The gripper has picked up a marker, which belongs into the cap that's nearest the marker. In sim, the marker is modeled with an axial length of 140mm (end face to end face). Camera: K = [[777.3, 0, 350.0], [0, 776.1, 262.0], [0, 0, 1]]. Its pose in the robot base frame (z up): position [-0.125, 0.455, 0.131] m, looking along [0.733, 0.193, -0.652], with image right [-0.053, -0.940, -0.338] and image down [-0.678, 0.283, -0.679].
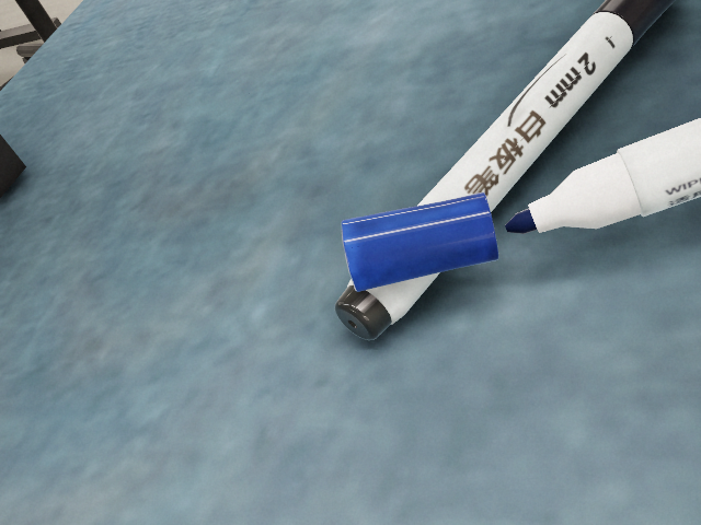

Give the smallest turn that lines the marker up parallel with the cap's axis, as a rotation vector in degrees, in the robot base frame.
[12, 0, 1]
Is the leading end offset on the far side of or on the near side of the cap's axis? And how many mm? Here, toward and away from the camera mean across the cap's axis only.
Can't tell exactly from this view: probably between 3 mm to the near side and 12 mm to the far side. A closer look or another angle would help.
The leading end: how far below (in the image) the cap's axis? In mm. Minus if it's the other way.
1
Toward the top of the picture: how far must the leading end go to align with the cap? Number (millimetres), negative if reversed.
1
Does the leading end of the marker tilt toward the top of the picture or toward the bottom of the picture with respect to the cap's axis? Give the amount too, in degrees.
8.4° down
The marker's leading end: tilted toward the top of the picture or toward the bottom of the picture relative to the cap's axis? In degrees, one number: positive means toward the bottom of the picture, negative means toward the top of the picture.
8.4
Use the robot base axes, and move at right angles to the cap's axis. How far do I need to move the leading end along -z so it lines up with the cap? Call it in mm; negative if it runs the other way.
-2
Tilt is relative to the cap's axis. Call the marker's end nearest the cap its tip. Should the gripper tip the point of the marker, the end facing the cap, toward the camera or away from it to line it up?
Toward the camera
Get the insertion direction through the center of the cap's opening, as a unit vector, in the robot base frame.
[0.00, 0.99, 0.11]
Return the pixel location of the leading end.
[506, 228]
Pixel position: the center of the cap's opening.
[491, 226]
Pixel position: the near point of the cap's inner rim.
[493, 225]
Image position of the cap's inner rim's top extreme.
[484, 195]
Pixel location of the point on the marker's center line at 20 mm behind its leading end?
[599, 194]
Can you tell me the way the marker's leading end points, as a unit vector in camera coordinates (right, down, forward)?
[-0.90, 0.34, 0.27]
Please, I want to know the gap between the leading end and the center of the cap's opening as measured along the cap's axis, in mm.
3
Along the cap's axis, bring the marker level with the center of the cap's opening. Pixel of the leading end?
[492, 231]
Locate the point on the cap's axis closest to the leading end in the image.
[505, 222]
